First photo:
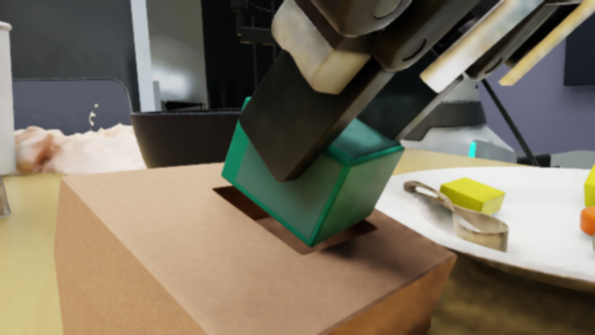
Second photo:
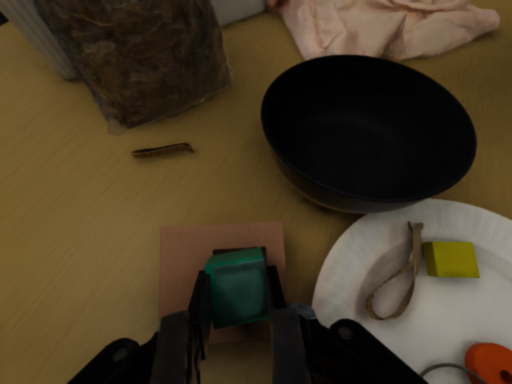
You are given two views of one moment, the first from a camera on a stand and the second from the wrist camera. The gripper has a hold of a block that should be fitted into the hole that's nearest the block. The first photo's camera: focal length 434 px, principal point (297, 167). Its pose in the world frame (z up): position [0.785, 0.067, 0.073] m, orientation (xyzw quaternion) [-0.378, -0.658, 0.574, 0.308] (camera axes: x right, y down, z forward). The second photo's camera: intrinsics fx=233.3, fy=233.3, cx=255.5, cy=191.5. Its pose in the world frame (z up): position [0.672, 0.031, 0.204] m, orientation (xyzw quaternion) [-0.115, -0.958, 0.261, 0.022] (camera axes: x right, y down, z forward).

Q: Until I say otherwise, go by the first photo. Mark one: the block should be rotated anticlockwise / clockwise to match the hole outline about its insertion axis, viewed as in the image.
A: clockwise

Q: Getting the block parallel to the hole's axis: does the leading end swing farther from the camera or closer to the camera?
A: closer

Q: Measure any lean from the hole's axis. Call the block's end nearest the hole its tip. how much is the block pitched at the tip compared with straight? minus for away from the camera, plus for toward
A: -6°

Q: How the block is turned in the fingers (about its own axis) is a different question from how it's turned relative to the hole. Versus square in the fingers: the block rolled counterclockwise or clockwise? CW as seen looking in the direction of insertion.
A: counterclockwise

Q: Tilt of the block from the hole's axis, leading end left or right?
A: left

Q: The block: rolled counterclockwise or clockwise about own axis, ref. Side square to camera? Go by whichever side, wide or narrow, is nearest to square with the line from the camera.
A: clockwise
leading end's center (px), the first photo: (298, 197)
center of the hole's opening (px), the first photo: (297, 209)
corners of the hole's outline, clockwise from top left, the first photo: (210, 188), (293, 177), (380, 228), (302, 256)
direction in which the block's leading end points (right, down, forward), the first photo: [-0.35, 0.84, 0.42]
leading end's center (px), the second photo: (240, 277)
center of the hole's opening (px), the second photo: (240, 277)
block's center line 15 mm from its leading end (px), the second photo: (239, 285)
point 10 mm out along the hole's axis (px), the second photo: (240, 279)
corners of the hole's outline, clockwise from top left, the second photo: (212, 249), (266, 246), (270, 305), (213, 309)
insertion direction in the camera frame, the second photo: [-0.06, 0.19, 0.98]
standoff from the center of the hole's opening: 4 mm
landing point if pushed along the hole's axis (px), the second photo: (240, 276)
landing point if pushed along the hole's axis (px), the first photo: (294, 208)

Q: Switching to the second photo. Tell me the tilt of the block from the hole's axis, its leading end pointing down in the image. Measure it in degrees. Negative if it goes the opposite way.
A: -9

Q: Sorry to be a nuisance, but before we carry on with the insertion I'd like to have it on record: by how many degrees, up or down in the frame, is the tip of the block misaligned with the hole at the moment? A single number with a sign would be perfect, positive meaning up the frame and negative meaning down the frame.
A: +9°
